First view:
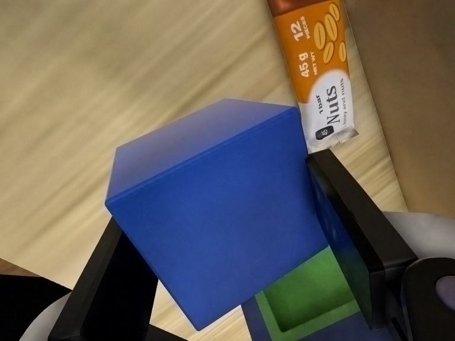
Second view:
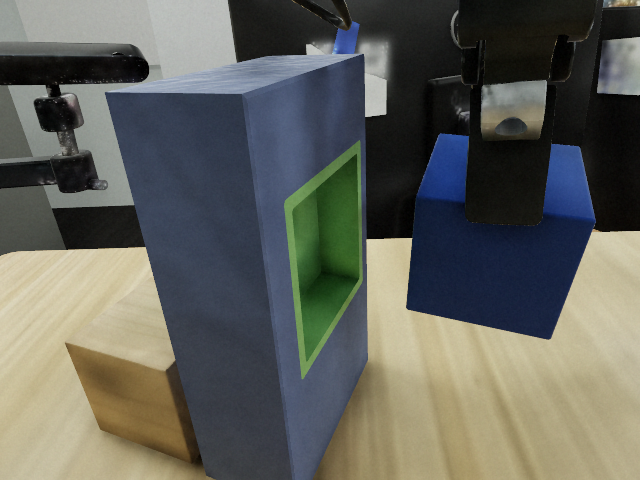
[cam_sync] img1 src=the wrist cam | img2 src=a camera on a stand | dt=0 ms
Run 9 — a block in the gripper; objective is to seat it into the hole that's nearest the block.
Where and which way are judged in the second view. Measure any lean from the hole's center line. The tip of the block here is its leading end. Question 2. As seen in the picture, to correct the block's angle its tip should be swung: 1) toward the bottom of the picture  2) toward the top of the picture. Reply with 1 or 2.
1

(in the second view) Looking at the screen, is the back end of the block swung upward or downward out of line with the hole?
downward

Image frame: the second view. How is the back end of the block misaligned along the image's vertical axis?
Tilted down

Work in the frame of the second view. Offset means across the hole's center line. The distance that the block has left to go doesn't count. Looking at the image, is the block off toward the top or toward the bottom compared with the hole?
It's off toward the top of the image.

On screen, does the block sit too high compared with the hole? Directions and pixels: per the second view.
Yes

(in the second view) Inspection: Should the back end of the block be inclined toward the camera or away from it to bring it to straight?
The back end should be inclined 4° toward the camera.

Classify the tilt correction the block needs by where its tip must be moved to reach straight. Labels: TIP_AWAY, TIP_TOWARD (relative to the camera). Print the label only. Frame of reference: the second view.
TIP_AWAY

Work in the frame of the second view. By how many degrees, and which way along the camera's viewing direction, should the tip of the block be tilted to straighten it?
4° away from the camera

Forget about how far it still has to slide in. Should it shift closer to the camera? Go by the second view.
Yes
